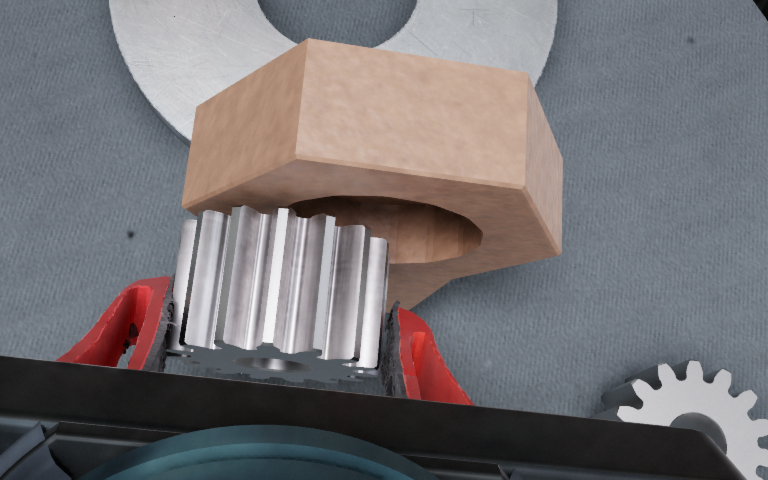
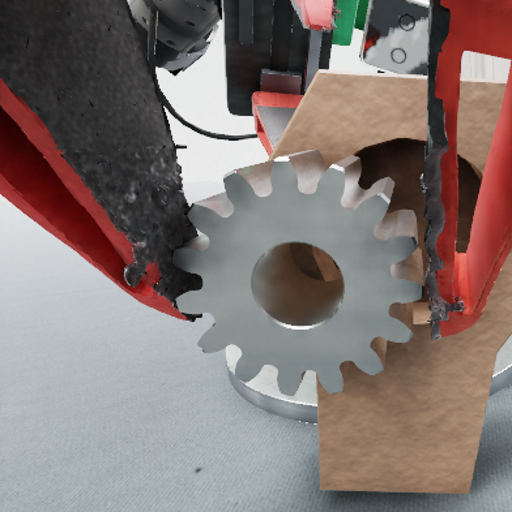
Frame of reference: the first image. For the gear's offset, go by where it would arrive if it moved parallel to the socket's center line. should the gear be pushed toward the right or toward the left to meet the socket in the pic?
toward the right
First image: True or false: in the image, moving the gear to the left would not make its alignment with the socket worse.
False
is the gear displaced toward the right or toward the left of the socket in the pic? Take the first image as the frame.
toward the left
